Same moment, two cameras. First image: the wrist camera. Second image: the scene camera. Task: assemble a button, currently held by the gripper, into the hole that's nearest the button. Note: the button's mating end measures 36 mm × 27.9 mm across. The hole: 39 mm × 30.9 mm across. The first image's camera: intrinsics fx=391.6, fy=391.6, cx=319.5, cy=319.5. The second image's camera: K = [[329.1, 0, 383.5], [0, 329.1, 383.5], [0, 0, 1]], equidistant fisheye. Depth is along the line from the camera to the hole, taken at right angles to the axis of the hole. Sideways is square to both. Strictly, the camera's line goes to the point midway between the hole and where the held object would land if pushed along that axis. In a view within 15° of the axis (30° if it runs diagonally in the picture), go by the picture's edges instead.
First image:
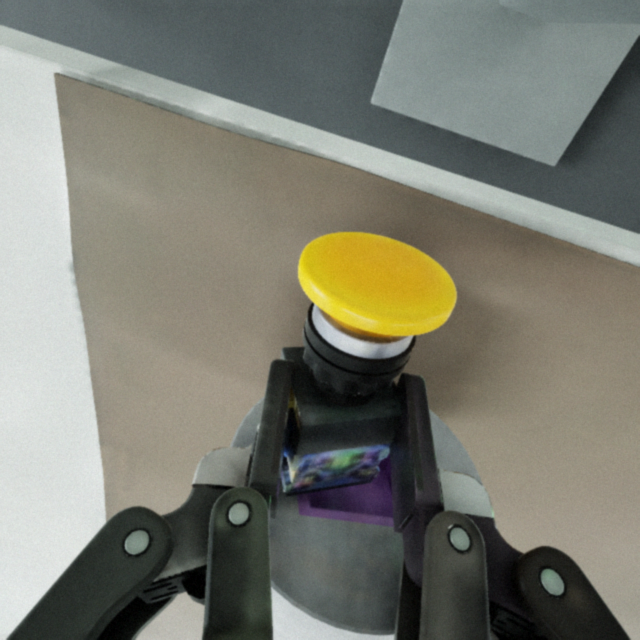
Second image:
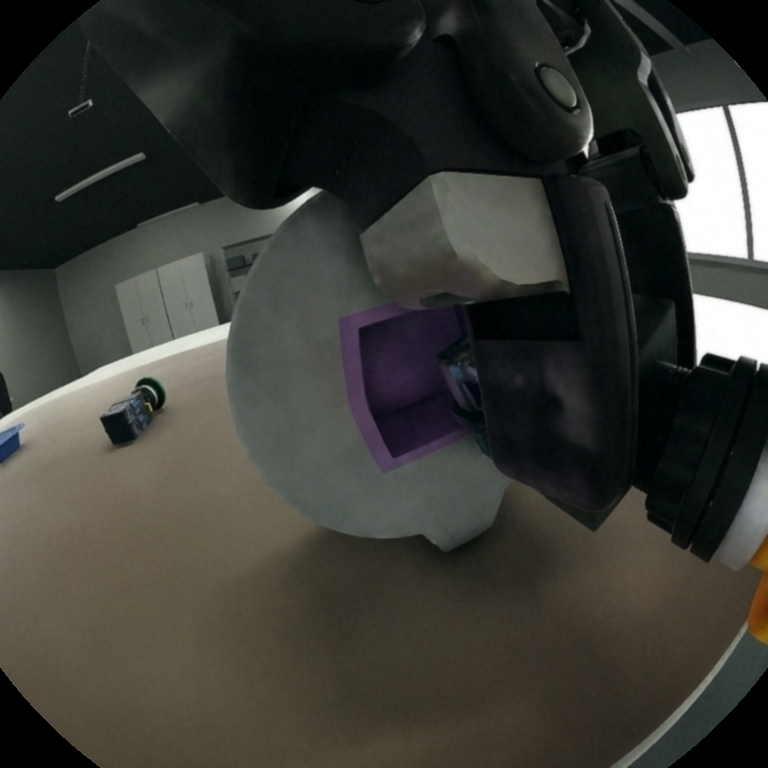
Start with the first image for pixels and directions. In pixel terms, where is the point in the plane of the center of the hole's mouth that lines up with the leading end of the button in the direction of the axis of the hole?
(319, 454)
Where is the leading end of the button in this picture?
(319, 452)
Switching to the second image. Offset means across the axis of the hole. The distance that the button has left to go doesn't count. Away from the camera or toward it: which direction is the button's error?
Away from the camera.
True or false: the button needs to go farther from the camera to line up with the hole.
False
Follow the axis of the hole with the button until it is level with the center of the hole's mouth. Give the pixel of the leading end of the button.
(499, 367)
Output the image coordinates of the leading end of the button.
(502, 368)
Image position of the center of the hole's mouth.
(447, 372)
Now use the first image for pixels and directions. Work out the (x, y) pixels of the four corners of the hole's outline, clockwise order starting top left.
(308, 425), (407, 440), (420, 521), (303, 506)
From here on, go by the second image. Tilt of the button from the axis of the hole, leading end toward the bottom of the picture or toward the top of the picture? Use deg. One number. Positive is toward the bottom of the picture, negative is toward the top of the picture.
0
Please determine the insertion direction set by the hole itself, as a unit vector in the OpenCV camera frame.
[-0.36, -0.27, 0.89]
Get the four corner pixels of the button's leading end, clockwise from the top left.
(425, 362), (529, 284), (556, 372), (470, 451)
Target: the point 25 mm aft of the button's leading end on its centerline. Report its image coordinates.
(584, 398)
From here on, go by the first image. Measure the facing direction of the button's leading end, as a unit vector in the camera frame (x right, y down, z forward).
[-0.18, 0.77, 0.61]
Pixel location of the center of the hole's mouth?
(360, 469)
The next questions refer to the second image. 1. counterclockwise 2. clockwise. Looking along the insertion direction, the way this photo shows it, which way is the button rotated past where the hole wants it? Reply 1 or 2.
1
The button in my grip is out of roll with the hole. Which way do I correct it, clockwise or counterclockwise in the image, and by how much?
Clockwise, by 17°.
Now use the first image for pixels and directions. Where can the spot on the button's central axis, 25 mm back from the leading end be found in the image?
(334, 407)
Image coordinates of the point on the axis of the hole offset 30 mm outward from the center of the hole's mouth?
(385, 417)
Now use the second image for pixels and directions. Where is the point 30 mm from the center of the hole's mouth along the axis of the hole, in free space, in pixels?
(547, 419)
